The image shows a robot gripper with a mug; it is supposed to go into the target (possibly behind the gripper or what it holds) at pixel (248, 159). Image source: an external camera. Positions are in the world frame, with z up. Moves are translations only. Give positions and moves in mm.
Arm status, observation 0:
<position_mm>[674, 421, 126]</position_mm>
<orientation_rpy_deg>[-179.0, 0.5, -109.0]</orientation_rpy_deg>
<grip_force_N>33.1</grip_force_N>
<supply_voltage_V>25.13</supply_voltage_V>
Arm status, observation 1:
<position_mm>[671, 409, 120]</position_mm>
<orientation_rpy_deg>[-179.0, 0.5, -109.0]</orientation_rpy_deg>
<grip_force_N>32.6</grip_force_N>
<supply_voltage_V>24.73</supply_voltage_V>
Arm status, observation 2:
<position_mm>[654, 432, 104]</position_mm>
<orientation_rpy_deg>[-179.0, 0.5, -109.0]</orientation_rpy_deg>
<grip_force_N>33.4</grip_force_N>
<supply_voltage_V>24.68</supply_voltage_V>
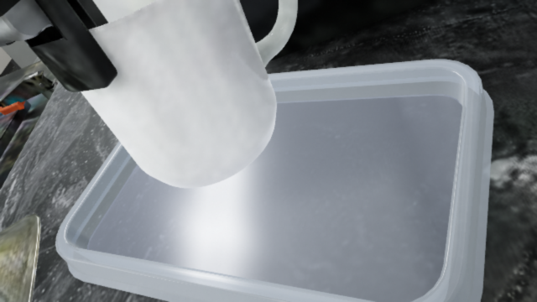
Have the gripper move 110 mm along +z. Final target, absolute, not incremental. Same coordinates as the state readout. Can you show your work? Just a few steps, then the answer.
Now at [654, 432, 104]
Move by [0, 0, 110]
x: 654 + 0 = 654
y: 432 + 0 = 432
z: 104 + 110 = 214
Answer: [654, 432, 214]

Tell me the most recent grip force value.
33.4 N

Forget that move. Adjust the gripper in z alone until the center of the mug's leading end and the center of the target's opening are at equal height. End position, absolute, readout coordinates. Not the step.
[654, 432, 90]

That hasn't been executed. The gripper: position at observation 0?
[674, 421, 126]
